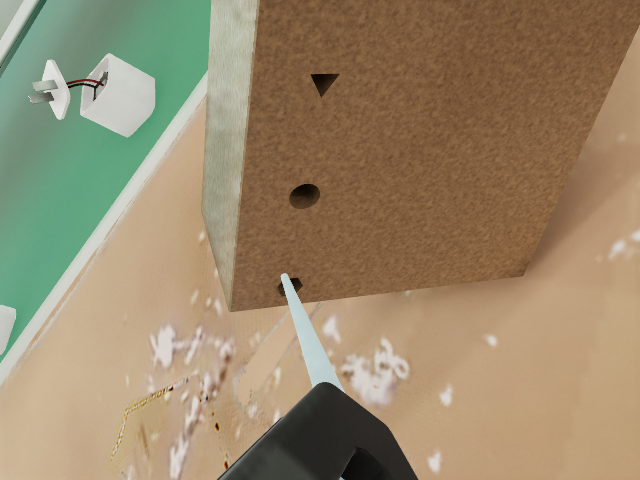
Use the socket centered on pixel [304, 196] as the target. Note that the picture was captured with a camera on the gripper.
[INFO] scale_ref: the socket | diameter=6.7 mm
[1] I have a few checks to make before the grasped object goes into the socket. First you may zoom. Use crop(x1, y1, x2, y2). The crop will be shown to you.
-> crop(130, 140, 410, 420)
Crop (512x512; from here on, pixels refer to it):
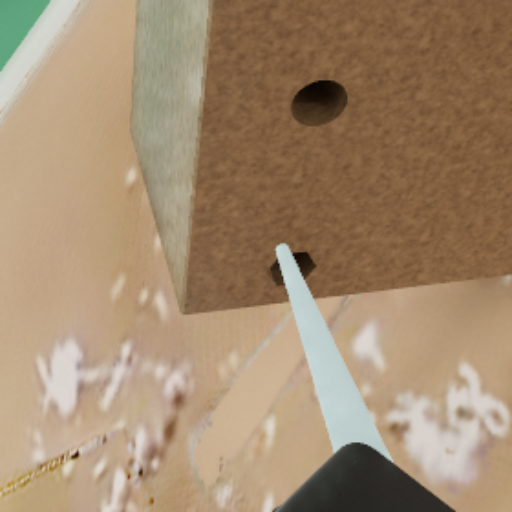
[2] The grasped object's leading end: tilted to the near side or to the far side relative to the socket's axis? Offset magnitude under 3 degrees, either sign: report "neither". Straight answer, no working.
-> neither
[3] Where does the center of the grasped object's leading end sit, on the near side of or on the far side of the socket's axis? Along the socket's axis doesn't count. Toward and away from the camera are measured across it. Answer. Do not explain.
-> Far side
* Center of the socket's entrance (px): [319, 103]
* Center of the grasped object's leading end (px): [281, 248]
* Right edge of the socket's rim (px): [346, 92]
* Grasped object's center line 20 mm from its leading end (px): [335, 388]
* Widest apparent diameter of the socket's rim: 59 px
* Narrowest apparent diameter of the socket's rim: 43 px
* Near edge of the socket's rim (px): [311, 82]
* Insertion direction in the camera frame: [-0.29, -0.67, 0.69]
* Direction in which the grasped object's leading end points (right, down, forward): [-0.30, -0.65, 0.70]
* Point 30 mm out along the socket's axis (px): [403, 294]
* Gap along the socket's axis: 14 mm
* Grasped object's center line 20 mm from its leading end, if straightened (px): [334, 391]
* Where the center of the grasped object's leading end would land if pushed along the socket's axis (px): [250, 162]
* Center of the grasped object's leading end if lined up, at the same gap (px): [356, 187]
